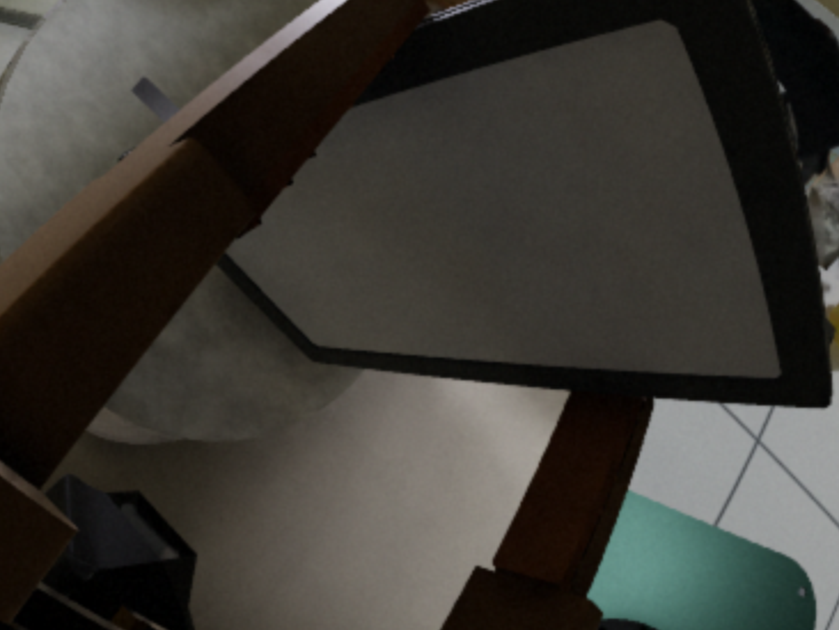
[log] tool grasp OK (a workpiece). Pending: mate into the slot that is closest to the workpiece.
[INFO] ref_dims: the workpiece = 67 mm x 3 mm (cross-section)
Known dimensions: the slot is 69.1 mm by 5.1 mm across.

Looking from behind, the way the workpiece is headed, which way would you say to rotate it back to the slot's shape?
Counterclockwise.
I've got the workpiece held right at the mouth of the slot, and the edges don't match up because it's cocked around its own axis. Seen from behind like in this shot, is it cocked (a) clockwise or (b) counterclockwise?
a
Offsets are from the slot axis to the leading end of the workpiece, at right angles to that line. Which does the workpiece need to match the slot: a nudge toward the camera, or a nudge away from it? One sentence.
It needs a nudge away from the camera.
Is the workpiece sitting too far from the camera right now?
No
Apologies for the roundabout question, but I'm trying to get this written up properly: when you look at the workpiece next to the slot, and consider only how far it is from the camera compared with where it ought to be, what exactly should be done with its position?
Move it farther from the camera
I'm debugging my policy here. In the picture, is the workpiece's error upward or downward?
Downward
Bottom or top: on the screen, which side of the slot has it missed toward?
bottom
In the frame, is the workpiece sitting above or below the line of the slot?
Below
